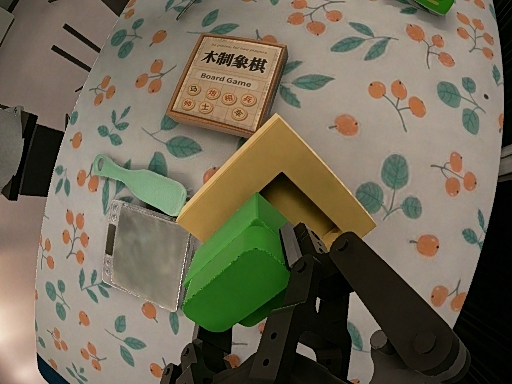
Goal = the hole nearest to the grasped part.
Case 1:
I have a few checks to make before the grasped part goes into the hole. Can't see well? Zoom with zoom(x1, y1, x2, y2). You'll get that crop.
zoom(90, 60, 350, 320)
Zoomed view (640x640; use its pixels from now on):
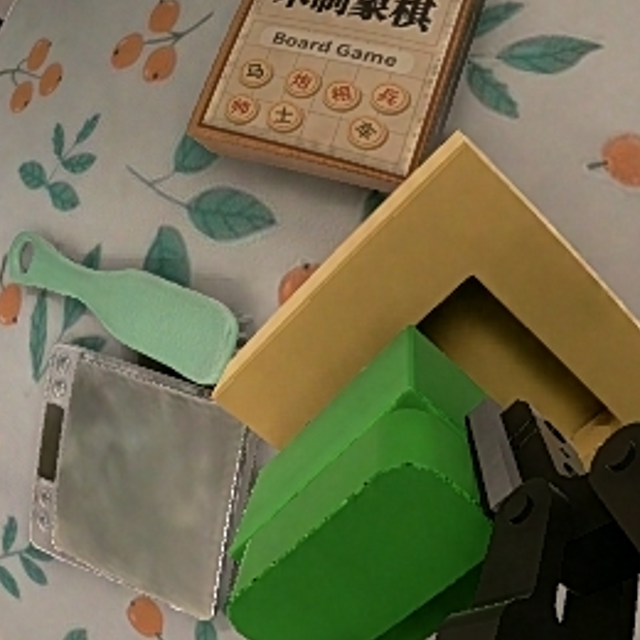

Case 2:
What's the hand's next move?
Swing the grasped part's rear end 7° to the far side, pivoting on its leading end. Move the grasped part 15.5 mm right and 7.3 mm to the near side. Then guide it straight in.

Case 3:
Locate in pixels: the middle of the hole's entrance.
(466, 428)

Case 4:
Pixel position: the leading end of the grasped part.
(413, 472)

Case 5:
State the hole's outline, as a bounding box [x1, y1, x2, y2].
[302, 273, 624, 545]

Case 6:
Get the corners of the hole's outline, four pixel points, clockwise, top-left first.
(302, 427), (472, 273), (624, 425), (461, 545)

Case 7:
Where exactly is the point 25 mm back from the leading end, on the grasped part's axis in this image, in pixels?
(414, 525)

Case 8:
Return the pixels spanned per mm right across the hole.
3.5

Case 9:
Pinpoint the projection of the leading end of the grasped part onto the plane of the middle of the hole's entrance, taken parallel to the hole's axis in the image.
(414, 452)

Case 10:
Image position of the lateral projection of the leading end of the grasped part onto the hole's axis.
(469, 448)

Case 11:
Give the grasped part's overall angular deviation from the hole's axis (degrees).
7°
